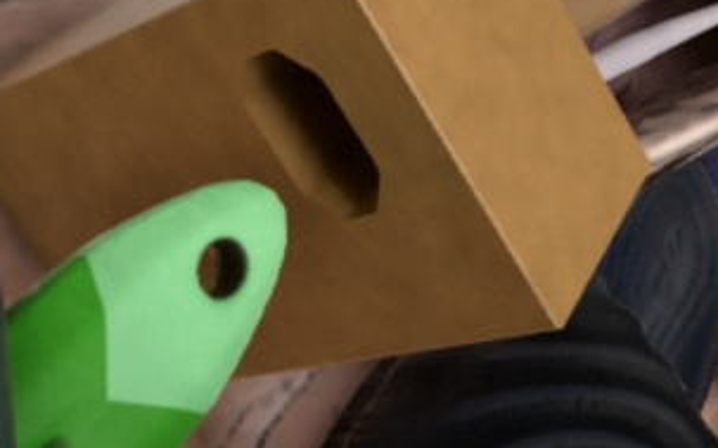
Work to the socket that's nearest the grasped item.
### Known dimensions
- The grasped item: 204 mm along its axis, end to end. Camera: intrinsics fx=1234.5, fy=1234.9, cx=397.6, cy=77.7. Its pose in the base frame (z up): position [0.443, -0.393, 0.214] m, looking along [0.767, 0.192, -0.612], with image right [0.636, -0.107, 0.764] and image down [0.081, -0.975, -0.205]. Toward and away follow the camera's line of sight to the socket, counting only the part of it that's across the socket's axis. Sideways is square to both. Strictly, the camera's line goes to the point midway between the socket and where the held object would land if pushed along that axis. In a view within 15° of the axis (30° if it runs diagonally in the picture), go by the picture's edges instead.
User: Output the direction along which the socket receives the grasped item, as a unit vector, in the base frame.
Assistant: [0.81, 0.58, 0.00]

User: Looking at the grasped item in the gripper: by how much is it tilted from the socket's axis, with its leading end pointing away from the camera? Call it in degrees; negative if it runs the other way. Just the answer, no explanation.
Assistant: -7

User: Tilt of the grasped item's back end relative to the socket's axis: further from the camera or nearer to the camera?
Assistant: further
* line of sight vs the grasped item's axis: 57°
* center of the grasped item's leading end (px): [270, 198]
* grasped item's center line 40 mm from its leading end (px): [73, 404]
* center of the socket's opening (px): [310, 137]
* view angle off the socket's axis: 47°
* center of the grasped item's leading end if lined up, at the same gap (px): [259, 190]
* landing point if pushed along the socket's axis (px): [320, 144]
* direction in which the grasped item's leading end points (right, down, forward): [0.52, -0.55, 0.65]
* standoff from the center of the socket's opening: 14.1 mm
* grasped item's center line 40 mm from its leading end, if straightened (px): [88, 394]

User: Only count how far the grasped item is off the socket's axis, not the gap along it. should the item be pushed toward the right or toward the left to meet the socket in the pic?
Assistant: toward the left

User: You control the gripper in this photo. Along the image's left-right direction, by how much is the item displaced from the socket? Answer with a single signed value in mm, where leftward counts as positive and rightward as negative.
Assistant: -1.8 mm

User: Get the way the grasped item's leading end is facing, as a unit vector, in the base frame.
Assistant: [0.79, 0.61, 0.11]
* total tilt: 7°
